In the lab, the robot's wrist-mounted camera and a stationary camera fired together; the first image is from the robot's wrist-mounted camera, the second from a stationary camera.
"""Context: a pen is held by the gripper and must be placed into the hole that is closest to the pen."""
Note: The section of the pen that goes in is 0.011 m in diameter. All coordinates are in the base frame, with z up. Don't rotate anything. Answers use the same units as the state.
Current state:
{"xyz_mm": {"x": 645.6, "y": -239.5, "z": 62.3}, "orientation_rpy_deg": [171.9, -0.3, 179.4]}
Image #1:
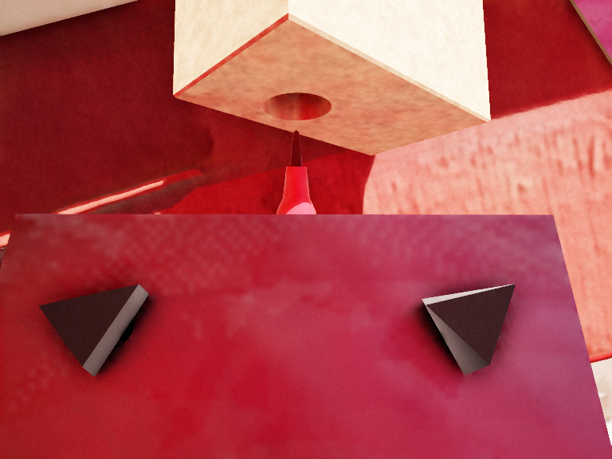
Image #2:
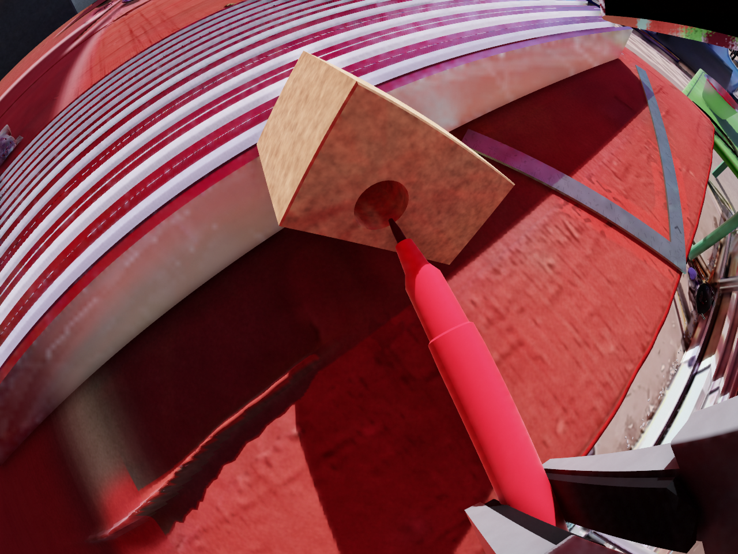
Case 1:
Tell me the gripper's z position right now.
62.3 mm
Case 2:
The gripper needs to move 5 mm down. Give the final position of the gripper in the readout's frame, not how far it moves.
{"x": 645.6, "y": -239.5, "z": 57.3}
